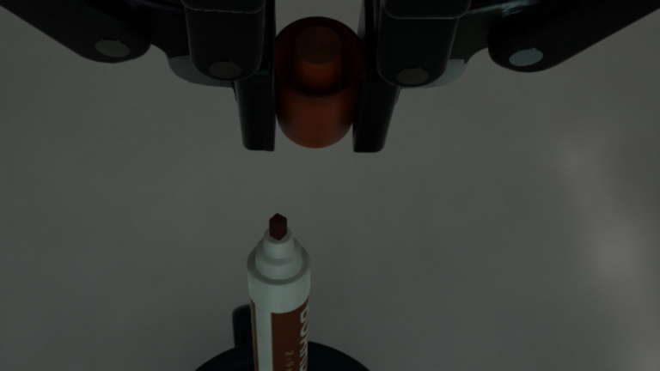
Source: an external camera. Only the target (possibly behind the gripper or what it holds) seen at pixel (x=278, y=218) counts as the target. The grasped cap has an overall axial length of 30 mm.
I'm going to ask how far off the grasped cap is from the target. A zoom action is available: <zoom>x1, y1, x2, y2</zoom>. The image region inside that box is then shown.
<zoom>140, 0, 450, 310</zoom>
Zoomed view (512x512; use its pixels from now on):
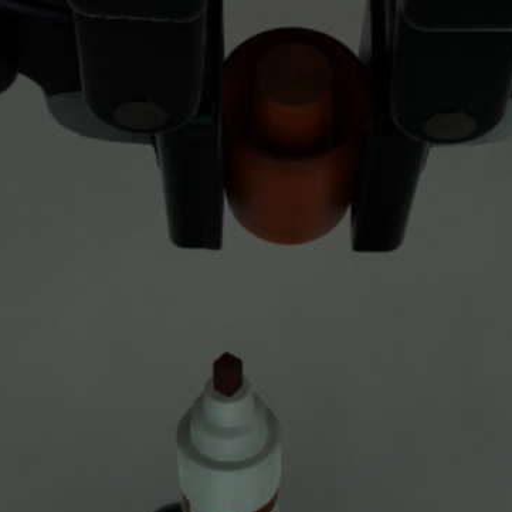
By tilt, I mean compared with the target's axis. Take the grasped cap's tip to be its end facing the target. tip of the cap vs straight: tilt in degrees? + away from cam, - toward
+26°
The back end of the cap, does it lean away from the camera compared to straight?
No
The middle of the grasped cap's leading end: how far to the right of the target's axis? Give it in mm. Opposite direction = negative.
+9.2
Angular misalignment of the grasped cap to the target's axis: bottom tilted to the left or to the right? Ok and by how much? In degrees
0°
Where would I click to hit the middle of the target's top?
[227, 361]
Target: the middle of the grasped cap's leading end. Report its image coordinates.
[288, 187]
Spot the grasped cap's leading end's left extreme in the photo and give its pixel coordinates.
[224, 187]
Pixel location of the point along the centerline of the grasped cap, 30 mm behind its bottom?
[294, 75]
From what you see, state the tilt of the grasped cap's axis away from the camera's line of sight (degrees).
27°
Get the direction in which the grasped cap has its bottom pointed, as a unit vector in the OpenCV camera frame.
[-0.04, 0.36, 0.93]
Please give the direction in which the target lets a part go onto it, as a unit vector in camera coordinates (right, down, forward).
[-0.03, 0.74, 0.68]
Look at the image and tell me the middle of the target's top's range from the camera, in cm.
20.0 cm
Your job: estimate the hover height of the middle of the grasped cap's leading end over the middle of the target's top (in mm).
34.8 mm
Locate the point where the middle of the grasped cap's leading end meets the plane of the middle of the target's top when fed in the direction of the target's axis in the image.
[284, 360]
